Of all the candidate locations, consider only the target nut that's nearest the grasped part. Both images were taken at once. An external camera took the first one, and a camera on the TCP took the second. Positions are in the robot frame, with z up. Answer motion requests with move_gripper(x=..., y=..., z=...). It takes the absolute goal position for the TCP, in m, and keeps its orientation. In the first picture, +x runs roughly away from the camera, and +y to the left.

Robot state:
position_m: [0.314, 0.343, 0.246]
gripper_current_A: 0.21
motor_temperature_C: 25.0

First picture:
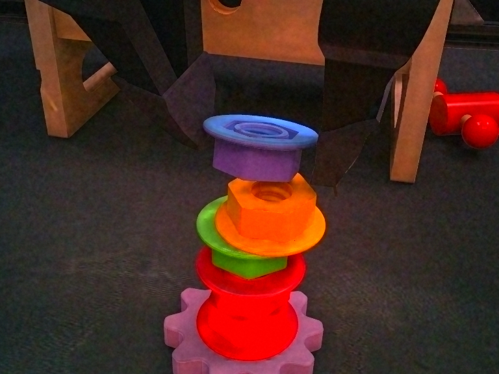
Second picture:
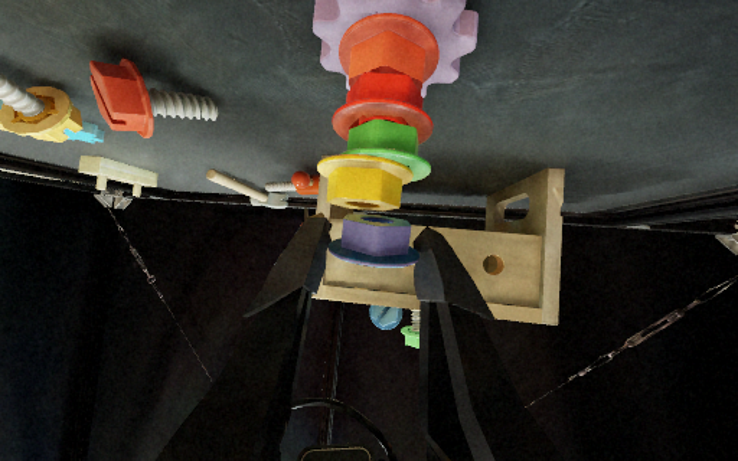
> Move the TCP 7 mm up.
move_gripper(x=0.314, y=0.343, z=0.253)
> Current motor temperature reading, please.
25.0 C
